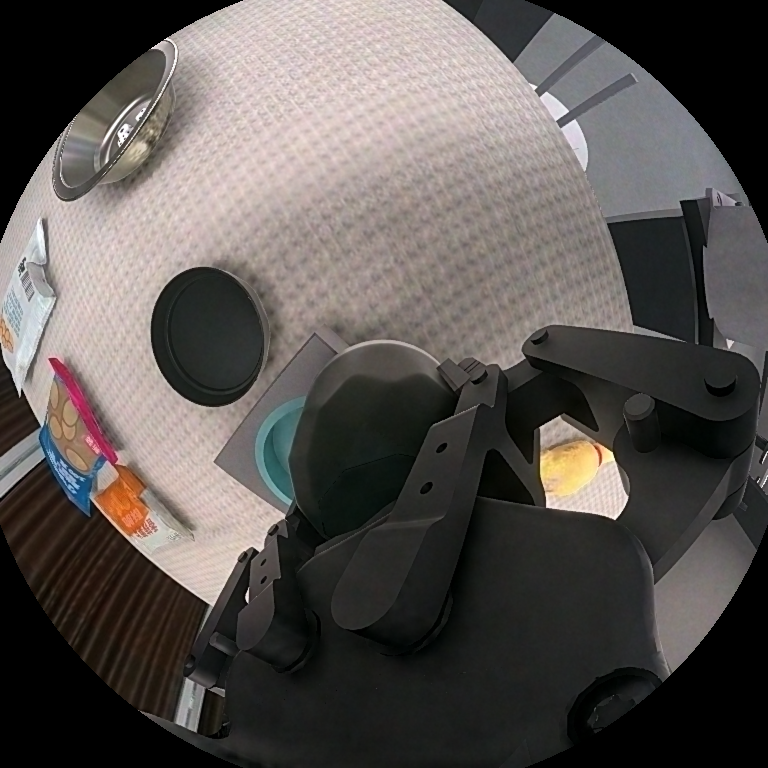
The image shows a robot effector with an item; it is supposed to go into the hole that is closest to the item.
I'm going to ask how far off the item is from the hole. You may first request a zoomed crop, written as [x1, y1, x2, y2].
[230, 110, 660, 540]
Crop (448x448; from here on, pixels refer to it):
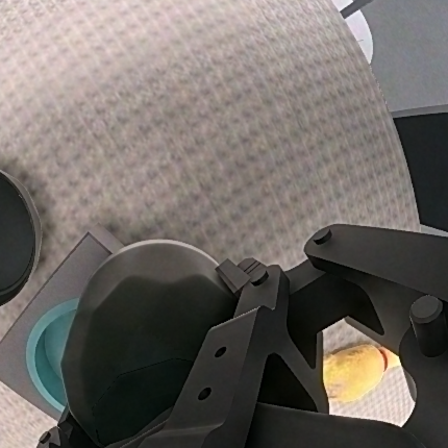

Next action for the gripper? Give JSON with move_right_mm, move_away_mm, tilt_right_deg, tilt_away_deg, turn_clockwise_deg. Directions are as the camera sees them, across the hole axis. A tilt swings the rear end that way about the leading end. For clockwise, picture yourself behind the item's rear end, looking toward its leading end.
{"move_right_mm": -25.7, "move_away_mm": 37.3, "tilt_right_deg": -1, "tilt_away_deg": -1, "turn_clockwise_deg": 0}

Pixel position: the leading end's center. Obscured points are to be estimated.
x=159, y=319

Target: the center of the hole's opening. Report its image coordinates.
x=103, y=371

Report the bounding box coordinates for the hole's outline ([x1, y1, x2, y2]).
[34, 306, 174, 420]

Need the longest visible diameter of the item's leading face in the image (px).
158 px

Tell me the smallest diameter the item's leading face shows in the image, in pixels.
141 px

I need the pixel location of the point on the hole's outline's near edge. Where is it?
x=106, y=306

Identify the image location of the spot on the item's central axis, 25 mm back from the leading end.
x=162, y=347

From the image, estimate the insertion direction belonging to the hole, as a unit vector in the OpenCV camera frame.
[-0.04, -0.35, 0.94]

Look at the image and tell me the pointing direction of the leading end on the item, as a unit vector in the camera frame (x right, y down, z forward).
[-0.06, -0.36, 0.93]

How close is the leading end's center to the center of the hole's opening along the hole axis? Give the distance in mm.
3.8 mm

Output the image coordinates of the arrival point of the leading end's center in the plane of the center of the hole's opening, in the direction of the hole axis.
x=158, y=315

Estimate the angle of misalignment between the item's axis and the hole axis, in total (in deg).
1°
